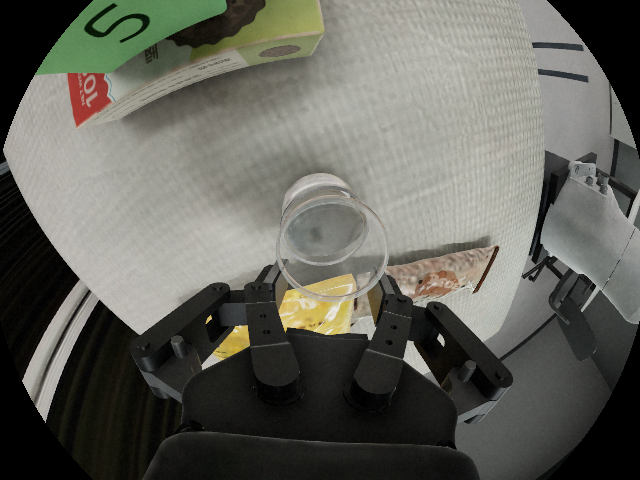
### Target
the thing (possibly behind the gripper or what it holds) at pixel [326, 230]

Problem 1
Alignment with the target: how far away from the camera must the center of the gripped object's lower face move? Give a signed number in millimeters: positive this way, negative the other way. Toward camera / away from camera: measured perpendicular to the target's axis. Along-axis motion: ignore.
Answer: -0.8
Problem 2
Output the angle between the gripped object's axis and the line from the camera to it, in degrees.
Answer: 24 degrees
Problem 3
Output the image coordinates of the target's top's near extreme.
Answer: (312, 188)
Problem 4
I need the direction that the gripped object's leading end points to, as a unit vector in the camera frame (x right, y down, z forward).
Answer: [0.07, -0.36, 0.93]
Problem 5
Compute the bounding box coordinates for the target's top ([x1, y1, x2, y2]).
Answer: [279, 186, 369, 266]
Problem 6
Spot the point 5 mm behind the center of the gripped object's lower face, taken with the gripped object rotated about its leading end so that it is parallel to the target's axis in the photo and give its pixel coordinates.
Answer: (334, 256)
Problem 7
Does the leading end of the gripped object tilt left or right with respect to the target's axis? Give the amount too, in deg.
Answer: Right, 8 degrees
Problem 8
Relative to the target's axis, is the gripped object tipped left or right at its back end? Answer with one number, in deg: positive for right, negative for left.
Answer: -8
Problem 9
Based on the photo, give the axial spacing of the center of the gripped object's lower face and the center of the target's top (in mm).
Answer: 21.8 mm
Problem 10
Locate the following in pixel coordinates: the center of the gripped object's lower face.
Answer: (332, 250)
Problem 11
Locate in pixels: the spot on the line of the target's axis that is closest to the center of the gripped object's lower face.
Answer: (332, 249)
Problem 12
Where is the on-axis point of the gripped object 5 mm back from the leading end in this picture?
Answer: (332, 254)
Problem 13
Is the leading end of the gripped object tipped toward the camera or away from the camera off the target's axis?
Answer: Away
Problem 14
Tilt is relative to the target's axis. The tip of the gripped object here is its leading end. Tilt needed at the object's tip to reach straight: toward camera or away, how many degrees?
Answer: Toward, 15°
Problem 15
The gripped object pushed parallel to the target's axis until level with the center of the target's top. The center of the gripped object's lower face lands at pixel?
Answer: (326, 231)
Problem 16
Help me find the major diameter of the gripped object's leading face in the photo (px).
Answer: 111 px
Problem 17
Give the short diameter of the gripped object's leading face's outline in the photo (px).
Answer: 101 px
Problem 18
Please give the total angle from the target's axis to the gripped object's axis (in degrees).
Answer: 17 degrees
